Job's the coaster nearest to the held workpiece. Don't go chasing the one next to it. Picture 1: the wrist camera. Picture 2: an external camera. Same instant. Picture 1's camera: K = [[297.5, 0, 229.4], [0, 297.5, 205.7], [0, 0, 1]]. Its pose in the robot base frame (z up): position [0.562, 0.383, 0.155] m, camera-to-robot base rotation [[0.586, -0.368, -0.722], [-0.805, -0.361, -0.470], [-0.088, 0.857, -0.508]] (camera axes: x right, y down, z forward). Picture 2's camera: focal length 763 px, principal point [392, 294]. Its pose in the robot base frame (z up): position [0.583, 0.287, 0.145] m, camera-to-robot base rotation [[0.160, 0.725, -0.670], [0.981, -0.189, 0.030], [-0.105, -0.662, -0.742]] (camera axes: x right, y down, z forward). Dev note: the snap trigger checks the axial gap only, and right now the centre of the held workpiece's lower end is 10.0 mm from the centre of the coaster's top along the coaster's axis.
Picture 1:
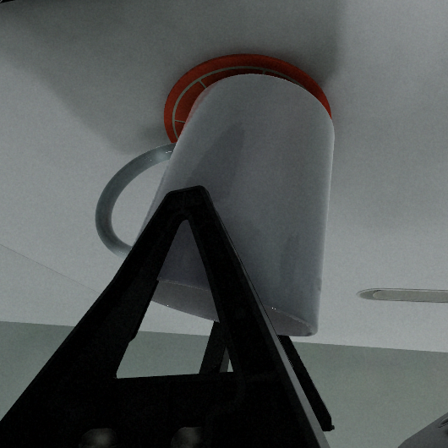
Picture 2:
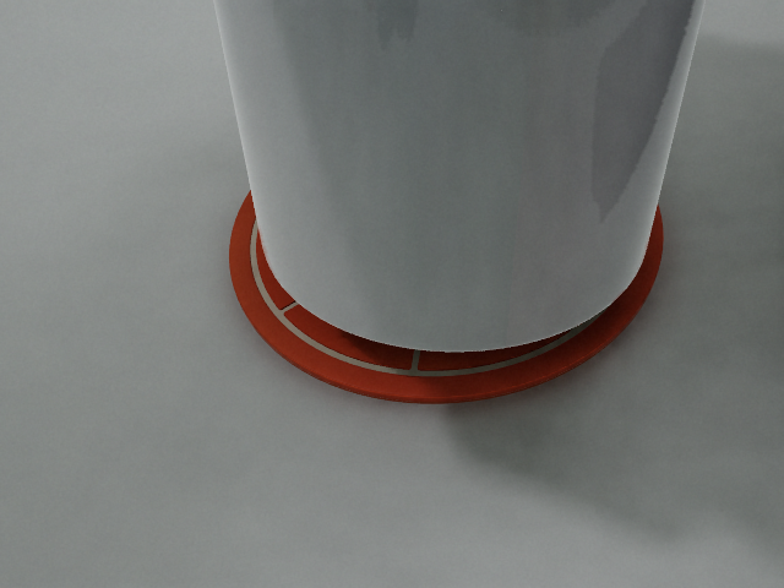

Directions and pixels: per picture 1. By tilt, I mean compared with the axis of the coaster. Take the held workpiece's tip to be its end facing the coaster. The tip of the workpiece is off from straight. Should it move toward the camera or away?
away

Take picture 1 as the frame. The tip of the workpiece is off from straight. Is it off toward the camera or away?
toward

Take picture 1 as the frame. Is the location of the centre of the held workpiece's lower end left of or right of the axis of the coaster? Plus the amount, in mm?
right, 8 mm

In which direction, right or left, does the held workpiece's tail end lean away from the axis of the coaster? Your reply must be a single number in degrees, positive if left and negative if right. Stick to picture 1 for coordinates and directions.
9

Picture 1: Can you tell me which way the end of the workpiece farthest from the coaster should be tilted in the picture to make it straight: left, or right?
Right

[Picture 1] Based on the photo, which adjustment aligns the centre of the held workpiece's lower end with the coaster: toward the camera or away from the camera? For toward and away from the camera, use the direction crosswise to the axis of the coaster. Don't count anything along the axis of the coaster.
away

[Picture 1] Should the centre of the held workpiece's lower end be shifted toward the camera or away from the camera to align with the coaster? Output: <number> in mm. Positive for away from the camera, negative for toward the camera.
11

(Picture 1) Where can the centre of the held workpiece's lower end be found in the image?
[260, 133]

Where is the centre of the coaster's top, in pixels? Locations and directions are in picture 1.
[245, 133]

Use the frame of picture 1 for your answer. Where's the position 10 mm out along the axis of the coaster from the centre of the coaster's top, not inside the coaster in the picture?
[244, 146]

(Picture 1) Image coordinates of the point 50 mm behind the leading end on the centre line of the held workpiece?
[240, 211]

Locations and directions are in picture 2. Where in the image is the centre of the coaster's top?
[439, 217]

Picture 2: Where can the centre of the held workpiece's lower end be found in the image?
[450, 226]

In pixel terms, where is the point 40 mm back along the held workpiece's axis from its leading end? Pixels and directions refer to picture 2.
[453, 40]

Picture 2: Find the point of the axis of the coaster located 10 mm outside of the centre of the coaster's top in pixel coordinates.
[436, 184]

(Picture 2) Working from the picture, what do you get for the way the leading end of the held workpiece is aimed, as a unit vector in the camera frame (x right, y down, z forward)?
[0.04, 0.76, 0.64]

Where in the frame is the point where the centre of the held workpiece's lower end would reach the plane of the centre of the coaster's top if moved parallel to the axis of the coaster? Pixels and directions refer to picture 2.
[453, 259]

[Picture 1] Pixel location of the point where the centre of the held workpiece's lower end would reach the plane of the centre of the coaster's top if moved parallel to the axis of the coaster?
[260, 120]
